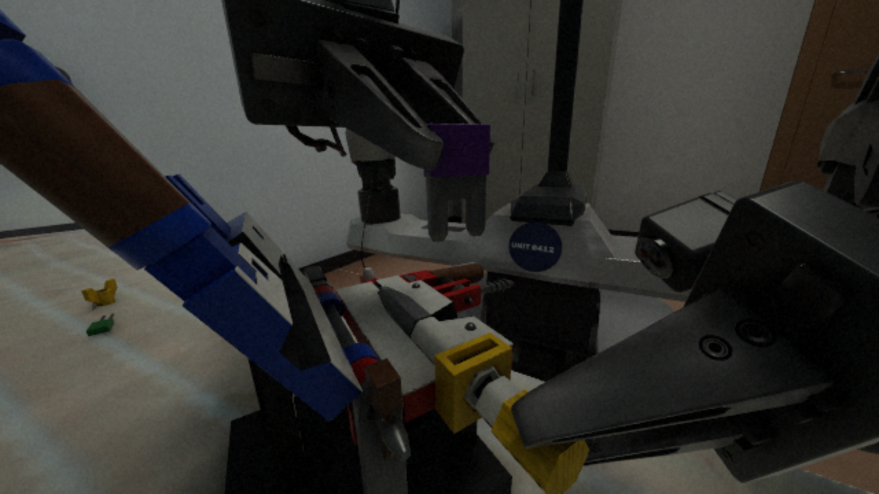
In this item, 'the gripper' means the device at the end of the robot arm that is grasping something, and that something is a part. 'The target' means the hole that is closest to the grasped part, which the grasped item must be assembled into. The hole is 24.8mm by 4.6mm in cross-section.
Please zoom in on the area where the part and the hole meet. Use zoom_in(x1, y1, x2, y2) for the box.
zoom_in(260, 40, 610, 390)
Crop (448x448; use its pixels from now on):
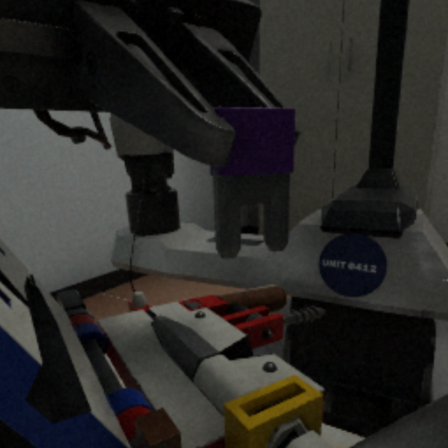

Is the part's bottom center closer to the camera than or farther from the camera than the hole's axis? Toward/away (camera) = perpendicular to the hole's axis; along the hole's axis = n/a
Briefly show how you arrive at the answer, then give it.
Bottom at [253, 254], hole at [273, 398]
Gap along the axis ≈ 50.5 mm
Pushed straight in, it lands at [253, 391]
Its miss has a component of 5.6 px farther from the camera
Scale that way ≈ 1.77 px/mm
Offset = 5.6 / 1.77 = 3.2 mm
So: Farther

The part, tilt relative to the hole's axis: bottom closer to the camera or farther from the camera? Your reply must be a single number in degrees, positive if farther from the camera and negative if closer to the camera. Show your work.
If it were straight, the part would be seen about 75° from end-on
It's seen about 75° from end-on
Its top leans 75 - 75 = 0°
So: 0

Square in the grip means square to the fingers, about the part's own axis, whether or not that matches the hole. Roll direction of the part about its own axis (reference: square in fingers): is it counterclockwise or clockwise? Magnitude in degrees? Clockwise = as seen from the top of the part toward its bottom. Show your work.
Across its bottom, its midline runs from [220, 259] to [283, 249]
Square in the fingers, that would run from [225, 261] to [278, 248]
So it's rolled about 15° clockwise
So: Clockwise, 15°

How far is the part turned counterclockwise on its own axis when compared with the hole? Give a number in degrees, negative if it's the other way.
-8

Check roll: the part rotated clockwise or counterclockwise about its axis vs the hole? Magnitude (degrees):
Clockwise, 8°

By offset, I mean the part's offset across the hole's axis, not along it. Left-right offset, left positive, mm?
7.1 mm

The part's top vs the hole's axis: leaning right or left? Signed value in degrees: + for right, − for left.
0
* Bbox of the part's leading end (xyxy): [218, 248, 286, 260]
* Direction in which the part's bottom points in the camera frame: [0.03, 0.96, 0.29]
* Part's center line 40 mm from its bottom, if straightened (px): [253, 118]
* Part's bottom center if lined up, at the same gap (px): [276, 256]
